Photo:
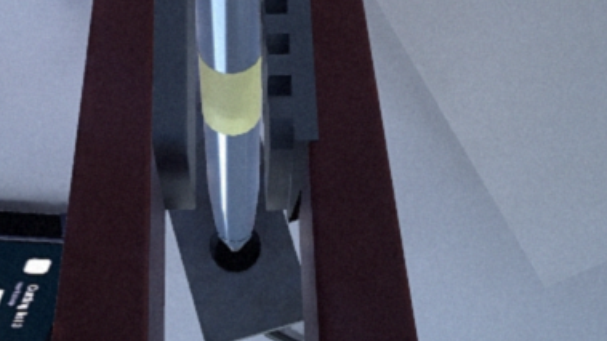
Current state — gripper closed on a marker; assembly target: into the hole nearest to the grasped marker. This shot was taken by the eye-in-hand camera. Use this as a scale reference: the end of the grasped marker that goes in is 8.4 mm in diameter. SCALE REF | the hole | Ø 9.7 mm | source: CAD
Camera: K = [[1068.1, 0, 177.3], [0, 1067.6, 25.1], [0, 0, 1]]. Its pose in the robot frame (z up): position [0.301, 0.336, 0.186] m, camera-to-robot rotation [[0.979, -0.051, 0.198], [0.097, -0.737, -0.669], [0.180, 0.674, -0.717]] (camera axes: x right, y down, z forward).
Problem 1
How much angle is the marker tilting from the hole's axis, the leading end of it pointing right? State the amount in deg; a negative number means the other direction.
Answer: 0
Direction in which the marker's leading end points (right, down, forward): [0.05, 0.56, 0.82]
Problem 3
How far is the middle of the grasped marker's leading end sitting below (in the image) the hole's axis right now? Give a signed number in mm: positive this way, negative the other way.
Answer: 0
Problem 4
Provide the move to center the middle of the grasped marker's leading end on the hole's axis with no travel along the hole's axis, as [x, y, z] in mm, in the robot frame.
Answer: [0.0, 0.0, -0.1]
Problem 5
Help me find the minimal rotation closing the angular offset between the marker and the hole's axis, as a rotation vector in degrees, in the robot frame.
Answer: [19, 3, 5]
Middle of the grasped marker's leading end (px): (235, 245)
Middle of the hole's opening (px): (235, 246)
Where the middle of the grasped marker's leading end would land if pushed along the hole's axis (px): (235, 246)
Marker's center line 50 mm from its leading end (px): (231, 114)
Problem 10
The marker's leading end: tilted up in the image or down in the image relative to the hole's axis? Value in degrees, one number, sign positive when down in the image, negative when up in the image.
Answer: 20
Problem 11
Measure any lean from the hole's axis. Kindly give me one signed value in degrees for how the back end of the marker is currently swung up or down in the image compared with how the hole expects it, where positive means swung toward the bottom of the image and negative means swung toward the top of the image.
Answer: -20°
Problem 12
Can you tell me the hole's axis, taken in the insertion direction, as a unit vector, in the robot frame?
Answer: [0.24, -0.83, -0.51]
